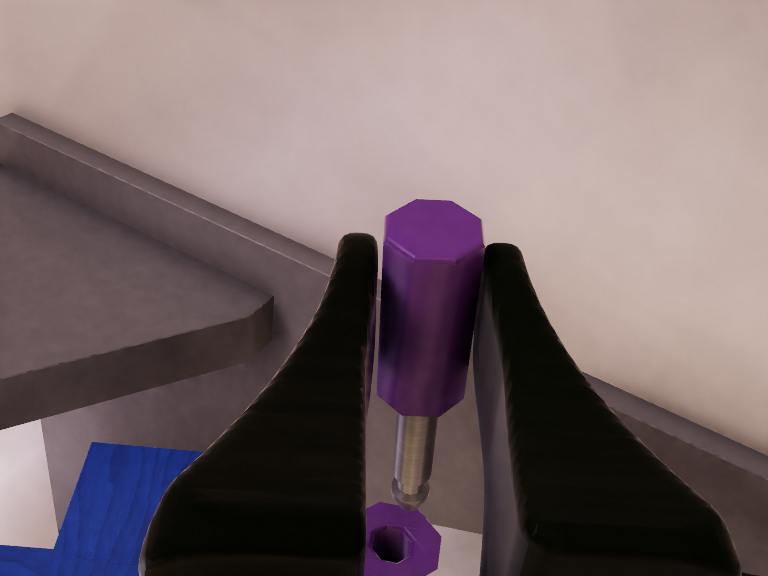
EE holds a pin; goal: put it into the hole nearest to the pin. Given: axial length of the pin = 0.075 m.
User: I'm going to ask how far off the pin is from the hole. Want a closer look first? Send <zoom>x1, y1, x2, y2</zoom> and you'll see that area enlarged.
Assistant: <zoom>300, 356, 520, 576</zoom>
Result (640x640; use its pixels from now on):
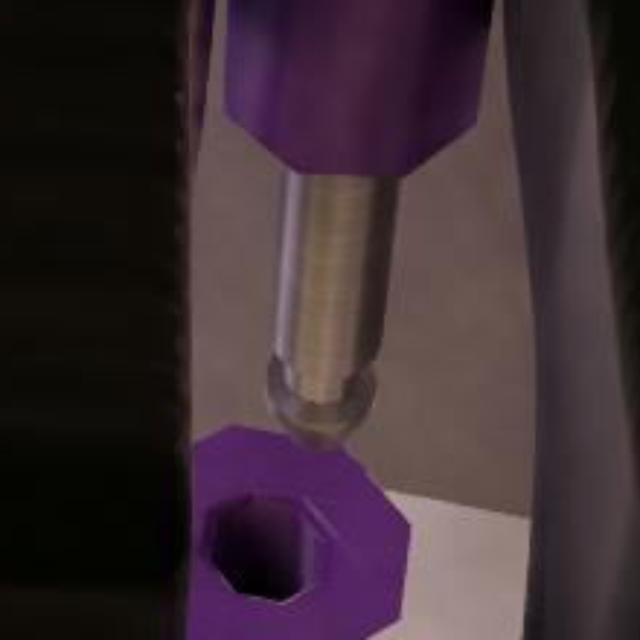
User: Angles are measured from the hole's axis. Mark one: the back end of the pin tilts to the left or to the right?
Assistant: left
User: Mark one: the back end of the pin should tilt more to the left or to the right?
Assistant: right
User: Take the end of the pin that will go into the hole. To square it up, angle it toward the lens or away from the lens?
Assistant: Toward the lens
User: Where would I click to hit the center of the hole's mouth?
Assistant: (268, 546)
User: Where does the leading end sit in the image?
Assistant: (317, 429)
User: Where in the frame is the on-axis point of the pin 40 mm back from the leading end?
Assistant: (351, 62)
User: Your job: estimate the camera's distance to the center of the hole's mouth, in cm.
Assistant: 21.0 cm
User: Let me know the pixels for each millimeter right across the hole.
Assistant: 13.1
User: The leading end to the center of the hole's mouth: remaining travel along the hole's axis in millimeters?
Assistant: 14.0 mm
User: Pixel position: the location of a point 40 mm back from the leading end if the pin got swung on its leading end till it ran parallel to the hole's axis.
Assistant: (396, 19)
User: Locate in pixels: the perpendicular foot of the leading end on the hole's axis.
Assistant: (290, 424)
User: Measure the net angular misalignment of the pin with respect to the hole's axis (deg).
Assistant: 7°
